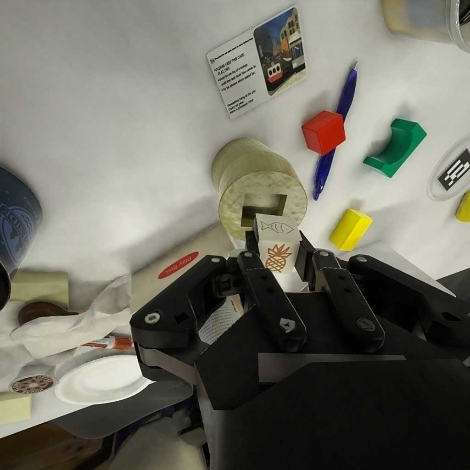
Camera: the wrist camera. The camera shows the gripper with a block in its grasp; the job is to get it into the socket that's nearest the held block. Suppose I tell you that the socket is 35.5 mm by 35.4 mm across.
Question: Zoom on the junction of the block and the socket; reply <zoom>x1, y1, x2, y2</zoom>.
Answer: <zoom>230, 170, 340, 280</zoom>
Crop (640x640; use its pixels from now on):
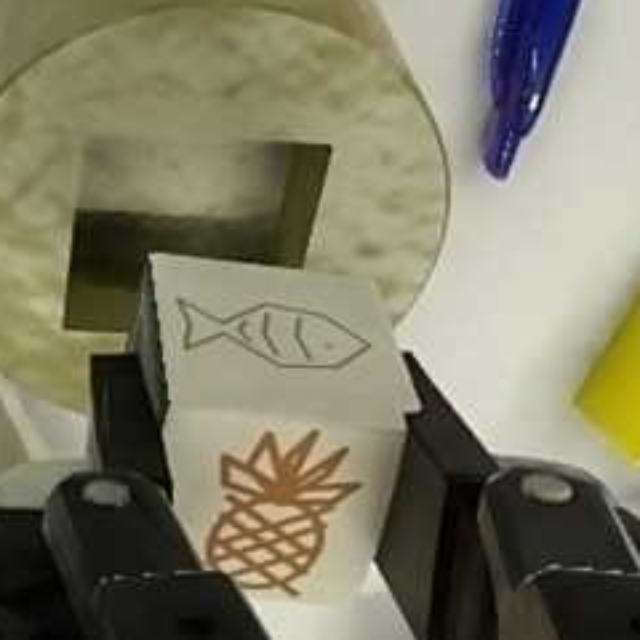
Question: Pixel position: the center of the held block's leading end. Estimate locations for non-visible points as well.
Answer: (234, 355)
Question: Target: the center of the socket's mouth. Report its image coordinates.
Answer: (190, 242)
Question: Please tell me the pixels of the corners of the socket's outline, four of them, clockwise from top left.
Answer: (82, 132), (334, 144), (285, 339), (61, 331)
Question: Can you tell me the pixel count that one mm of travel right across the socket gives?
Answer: 6.8
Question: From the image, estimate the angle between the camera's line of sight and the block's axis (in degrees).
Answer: 38.6
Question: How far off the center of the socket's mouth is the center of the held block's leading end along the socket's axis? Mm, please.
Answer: 22.7 mm
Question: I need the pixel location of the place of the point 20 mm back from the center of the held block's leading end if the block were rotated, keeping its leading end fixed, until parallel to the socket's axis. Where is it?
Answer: (257, 458)
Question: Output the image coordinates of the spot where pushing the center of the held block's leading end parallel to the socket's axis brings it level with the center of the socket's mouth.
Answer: (212, 256)
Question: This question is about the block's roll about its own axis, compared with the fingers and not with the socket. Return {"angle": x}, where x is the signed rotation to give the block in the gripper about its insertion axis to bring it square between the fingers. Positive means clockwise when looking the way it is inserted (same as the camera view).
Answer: {"angle": -6.9}
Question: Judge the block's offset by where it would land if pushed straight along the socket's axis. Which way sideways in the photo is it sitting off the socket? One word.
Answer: right
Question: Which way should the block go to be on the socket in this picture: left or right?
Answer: left
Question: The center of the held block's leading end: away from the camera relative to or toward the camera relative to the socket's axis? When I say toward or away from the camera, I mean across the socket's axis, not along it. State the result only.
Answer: away
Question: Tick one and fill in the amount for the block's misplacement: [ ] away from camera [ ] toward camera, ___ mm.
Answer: Away from camera, 3.4 mm
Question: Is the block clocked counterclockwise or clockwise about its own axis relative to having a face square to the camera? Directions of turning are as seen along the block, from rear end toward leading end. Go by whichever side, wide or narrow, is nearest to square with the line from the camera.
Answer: clockwise
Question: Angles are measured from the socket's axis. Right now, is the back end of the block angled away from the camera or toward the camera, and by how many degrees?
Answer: Toward the camera, 3.0 degrees
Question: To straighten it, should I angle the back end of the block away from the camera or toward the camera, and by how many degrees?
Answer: Away from the camera, 3.0 degrees
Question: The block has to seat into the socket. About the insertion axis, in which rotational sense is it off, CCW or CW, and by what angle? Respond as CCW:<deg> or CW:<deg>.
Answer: CW:4.4
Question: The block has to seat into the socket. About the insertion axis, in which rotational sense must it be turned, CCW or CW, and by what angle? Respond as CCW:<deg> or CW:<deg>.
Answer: CCW:4.4
